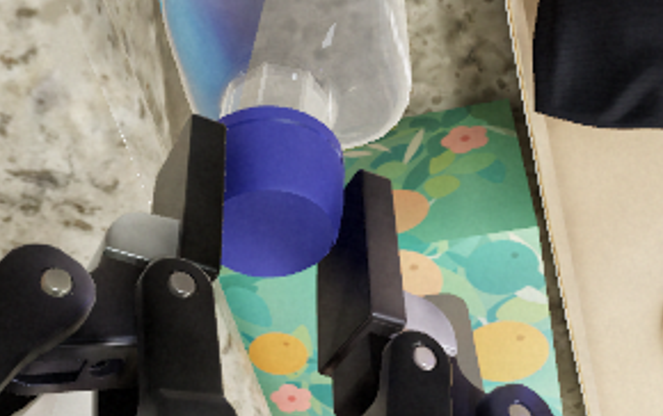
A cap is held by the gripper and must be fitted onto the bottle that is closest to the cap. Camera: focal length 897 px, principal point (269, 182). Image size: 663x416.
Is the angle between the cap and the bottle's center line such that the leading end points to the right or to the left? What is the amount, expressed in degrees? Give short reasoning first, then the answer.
Leading end at (268, 161)
20 mm back along its center line: (268, 230)
If it were straight, that would be at (258, 217)
The difference has a component of 12.2 px to the right
At about 5.18 px/mm, that's 12.2 / 5.18 = 2.4 mm
Its back end leans asin(2.4 / 20) = 7° that way, so its leading end points to the left
So: 7° left

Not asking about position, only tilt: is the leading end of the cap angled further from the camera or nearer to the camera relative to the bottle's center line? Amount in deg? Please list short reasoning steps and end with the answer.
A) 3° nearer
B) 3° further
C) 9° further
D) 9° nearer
If it were straight, the cap would be seen about 33° from end-on
It's seen about 42° from end-on
Its back end leans 42 - 33 = 9° further from the camera, so its leading end points nearer to the camera
So: D

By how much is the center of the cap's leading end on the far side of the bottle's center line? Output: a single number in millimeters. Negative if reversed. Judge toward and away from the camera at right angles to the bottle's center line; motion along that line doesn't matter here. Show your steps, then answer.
Leading end at (268, 161), bottle at (270, 151)
Gap along the axis ≈ 7.4 mm
Pushed straight on, it lands at (271, 142)
Its miss has a component of 8.7 px nearer to the camera
Scale that way ≈ 3.88 px/mm
Offset = 8.7 / 3.88 = 2.2 mm
So: -2.2

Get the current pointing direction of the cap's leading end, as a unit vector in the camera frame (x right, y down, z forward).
[-0.01, -0.69, 0.72]

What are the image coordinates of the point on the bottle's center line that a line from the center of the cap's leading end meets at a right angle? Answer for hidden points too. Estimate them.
(267, 169)

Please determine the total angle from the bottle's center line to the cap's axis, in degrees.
11
